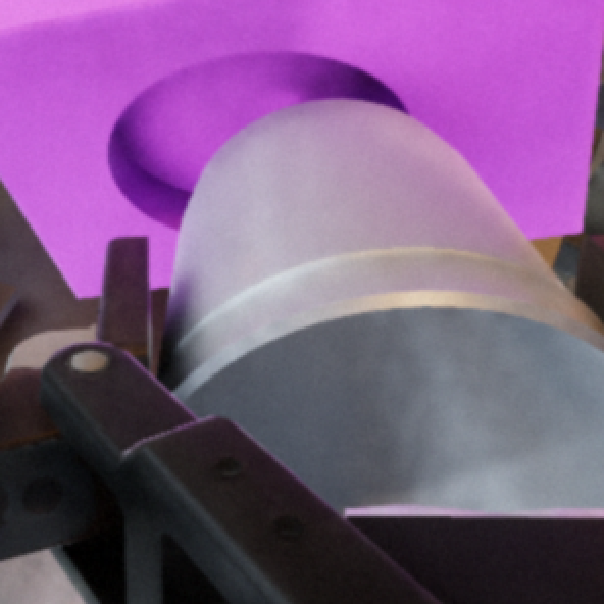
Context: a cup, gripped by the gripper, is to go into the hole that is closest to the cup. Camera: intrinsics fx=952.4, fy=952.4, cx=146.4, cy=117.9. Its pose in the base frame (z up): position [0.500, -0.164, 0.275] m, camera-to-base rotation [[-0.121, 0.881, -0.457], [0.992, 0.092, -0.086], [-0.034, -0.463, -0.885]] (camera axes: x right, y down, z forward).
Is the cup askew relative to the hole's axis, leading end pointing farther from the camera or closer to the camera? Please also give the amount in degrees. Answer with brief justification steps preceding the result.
If it were straight, the cup would be seen about 55° from end-on
It's seen about 36° from end-on
Its rear end leans 55 - 36 = 19° closer to the camera, so its leading end points farther from the camera
Answer: Farther, 19°
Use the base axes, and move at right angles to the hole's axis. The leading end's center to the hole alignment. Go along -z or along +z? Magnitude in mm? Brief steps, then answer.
Move right ≈ -12.5 mm, along [-0.14, 0.98, 0.14]
Move farther from the camera ≈ -5.9 mm, along [0.21, 0.17, -0.96]
z: -12.5 × 0.14 + -5.9 × -0.96 = 3.9 mm
Answer: +z, 3.9 mm
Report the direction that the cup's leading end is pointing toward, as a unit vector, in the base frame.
[-0.83, -0.11, -0.54]
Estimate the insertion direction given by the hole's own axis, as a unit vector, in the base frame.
[-0.97, -0.11, -0.23]
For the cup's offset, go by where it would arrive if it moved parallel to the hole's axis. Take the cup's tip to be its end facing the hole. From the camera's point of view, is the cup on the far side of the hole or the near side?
The far side
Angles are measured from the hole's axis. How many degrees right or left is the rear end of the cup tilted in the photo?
3° right.
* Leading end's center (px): (324, 213)
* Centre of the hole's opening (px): (259, 158)
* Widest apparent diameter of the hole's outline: 308 px
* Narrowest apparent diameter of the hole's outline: 190 px
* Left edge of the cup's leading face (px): (191, 229)
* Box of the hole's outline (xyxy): [107, 51, 415, 242]
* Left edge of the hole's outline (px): (110, 172)
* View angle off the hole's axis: 52°
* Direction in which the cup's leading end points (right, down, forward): [0.01, -0.50, 0.87]
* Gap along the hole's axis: 11.6 mm
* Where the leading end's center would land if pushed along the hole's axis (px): (319, 169)
